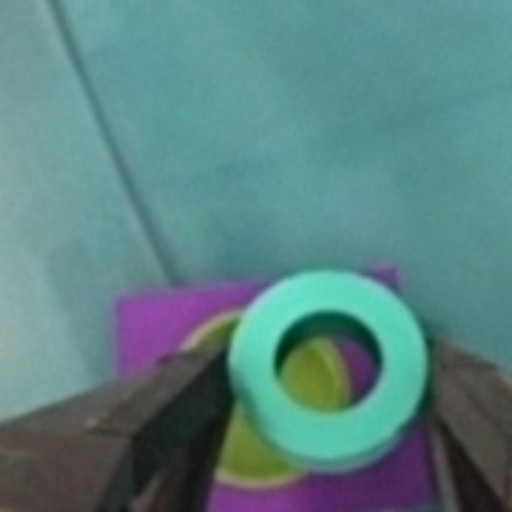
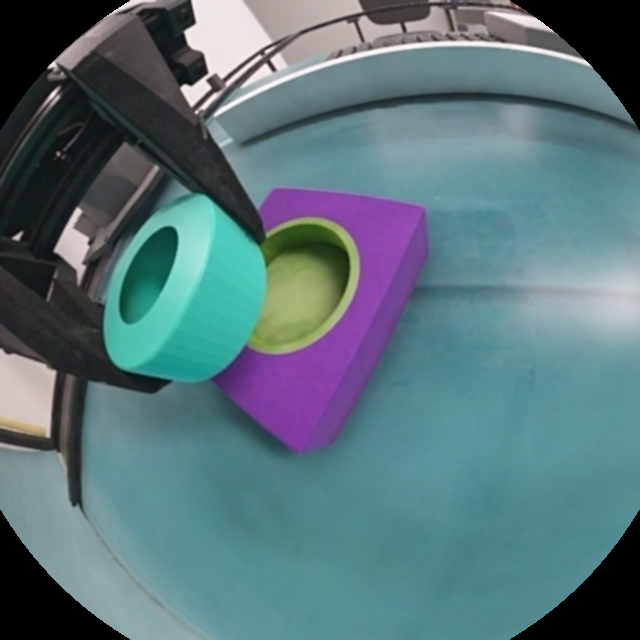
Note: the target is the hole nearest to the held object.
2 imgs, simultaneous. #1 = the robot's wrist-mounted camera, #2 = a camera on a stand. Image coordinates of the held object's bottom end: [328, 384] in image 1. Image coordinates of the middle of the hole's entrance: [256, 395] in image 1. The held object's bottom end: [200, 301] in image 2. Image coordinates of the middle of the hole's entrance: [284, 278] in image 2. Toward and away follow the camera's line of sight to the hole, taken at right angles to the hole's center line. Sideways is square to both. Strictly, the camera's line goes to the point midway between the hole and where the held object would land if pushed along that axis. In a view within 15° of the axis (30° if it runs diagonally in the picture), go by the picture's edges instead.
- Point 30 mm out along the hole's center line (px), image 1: [243, 369]
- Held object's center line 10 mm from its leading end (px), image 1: [328, 372]
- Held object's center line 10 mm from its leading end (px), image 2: [173, 287]
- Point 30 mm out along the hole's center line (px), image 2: [223, 223]
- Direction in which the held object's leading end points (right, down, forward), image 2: [0.36, 0.29, 0.89]
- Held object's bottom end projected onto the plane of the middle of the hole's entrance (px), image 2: [248, 325]
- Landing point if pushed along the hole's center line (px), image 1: [329, 401]
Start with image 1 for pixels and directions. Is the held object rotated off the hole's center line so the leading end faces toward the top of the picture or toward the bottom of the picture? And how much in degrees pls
4° down
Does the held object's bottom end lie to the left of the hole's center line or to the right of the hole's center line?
Right
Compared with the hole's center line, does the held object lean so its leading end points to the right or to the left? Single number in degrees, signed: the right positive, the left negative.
0
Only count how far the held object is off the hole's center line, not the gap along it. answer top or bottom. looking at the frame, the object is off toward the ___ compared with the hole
bottom
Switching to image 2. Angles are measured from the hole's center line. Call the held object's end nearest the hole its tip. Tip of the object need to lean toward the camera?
Yes
